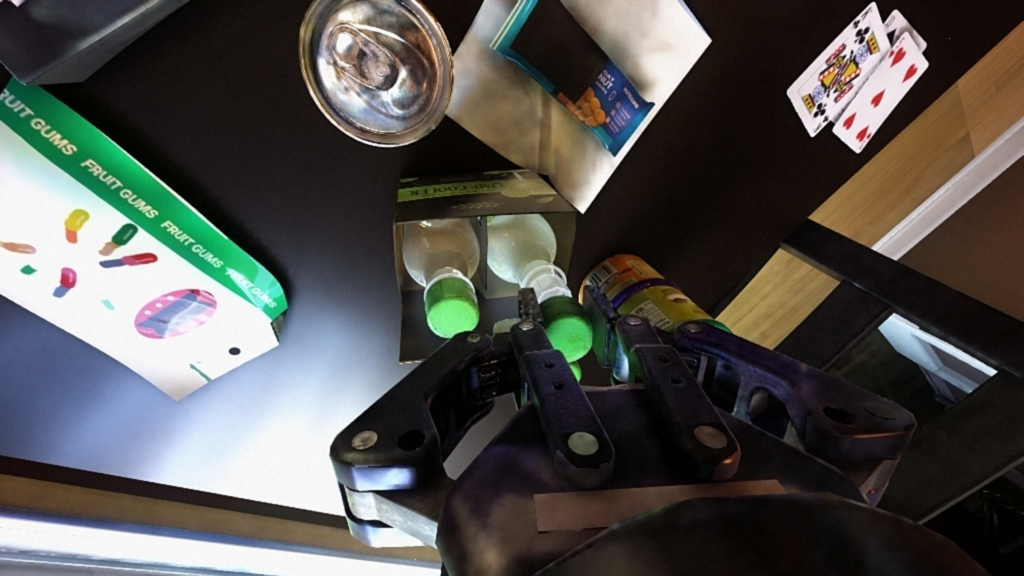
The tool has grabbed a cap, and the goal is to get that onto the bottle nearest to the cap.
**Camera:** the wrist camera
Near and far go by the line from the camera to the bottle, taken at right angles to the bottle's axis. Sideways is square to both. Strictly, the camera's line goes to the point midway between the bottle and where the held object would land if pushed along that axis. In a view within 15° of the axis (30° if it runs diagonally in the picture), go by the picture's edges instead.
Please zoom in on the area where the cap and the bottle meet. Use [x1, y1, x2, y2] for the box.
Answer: [480, 250, 610, 380]
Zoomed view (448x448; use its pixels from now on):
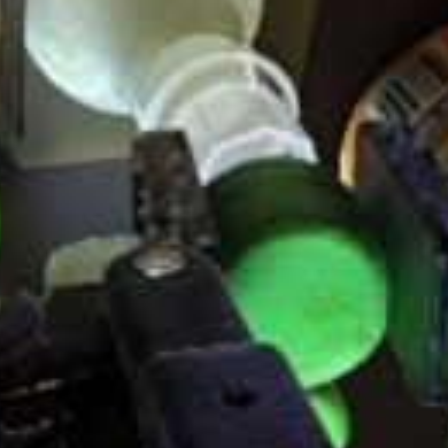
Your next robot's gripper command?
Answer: Swing the cap's rear end 5.1° right and 11.9° away from the camera, pivoting on its leading end. Shift the cap 2.2 mm right and 3.9 mm away from the camera. Then guide it straight on.
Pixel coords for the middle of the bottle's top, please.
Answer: (256,185)
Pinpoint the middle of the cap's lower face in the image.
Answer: (271,241)
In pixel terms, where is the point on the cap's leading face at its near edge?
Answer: (228,167)
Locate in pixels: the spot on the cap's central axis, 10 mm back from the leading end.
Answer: (284,278)
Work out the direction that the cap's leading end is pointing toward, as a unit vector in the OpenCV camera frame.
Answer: [-0.06, -0.39, 0.92]
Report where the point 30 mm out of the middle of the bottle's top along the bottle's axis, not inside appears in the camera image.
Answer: (332,311)
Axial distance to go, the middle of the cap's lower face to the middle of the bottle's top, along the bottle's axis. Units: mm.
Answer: 16.8 mm
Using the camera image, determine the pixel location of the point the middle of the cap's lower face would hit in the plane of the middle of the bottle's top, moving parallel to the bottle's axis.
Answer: (232,175)
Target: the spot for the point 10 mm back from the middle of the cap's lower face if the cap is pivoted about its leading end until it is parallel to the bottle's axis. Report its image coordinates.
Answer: (297,286)
